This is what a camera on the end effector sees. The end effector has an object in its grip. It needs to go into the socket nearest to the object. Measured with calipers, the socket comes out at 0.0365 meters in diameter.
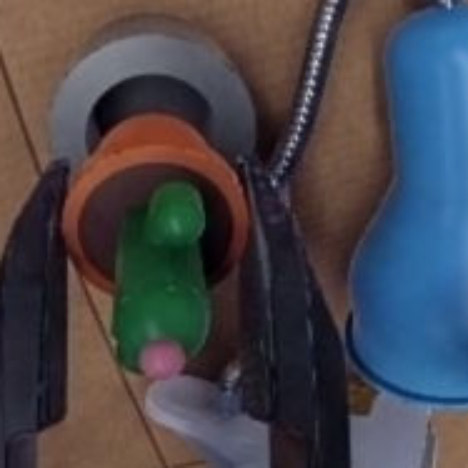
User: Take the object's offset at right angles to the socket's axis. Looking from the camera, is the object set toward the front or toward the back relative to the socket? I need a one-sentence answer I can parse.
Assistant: It is set toward the front.
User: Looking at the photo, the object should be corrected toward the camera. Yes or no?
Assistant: No
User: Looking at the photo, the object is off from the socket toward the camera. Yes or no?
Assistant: Yes
